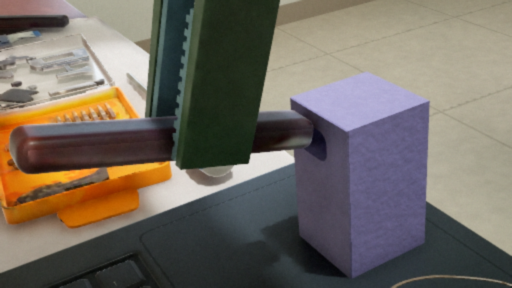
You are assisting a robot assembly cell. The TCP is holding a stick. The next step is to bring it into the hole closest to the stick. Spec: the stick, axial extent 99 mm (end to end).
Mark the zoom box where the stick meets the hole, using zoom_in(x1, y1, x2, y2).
zoom_in(250, 60, 360, 170)
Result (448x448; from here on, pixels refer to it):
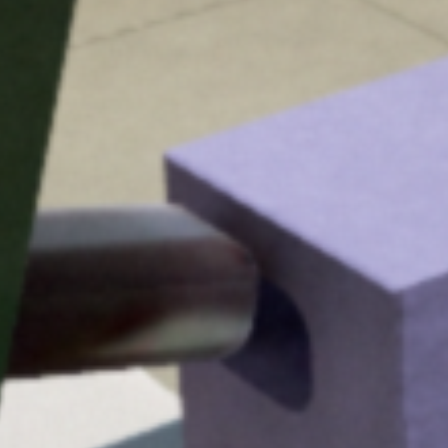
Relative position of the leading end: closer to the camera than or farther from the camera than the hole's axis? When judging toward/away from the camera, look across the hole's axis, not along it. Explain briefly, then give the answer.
Leading end at [221, 278], hole at [254, 330]
Gap along the axis ≈ 2.0 mm
Pushed straight in, it lands at [240, 271]
Its miss has a component of 7.5 px closer to the camera
Scale that way ≈ 5.55 px/mm
Offset = 7.5 / 5.55 = 1.4 mm
So: Closer
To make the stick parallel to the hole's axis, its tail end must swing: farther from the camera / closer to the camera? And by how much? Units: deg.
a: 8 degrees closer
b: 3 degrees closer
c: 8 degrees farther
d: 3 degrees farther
c
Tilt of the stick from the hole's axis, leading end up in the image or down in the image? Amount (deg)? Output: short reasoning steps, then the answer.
Leading end at [221, 278]
10 mm back along its center line: [124, 285]
If it were straight, that would be at [123, 313]
The difference has a component of 25.5 px up in the image
At about 11.83 px/mm, that's 25.5 / 11.83 = 2.2 mm
Its tail end leans asin(2.2 / 10) = 13° that way, so its leading end points down in the image
So: Down, 13 degrees
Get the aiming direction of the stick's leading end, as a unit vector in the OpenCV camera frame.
[0.85, -0.07, 0.52]
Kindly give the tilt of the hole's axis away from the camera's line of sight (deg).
61 degrees
